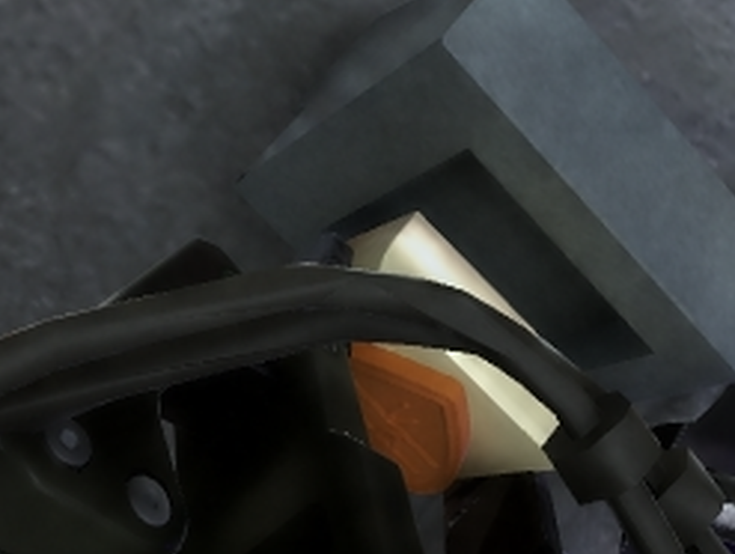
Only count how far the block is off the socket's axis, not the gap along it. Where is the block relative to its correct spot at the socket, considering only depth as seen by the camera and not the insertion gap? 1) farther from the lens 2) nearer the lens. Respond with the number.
1

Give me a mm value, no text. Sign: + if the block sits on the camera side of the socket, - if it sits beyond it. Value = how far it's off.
-12.0

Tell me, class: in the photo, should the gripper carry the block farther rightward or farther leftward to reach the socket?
It should carry it farther rightward.

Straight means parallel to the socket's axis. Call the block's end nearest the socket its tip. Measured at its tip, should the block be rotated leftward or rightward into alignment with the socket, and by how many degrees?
Rightward, 4°

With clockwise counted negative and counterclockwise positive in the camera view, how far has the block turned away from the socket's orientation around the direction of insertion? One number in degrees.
-3°

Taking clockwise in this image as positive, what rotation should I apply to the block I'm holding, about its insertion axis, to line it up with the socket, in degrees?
-3°
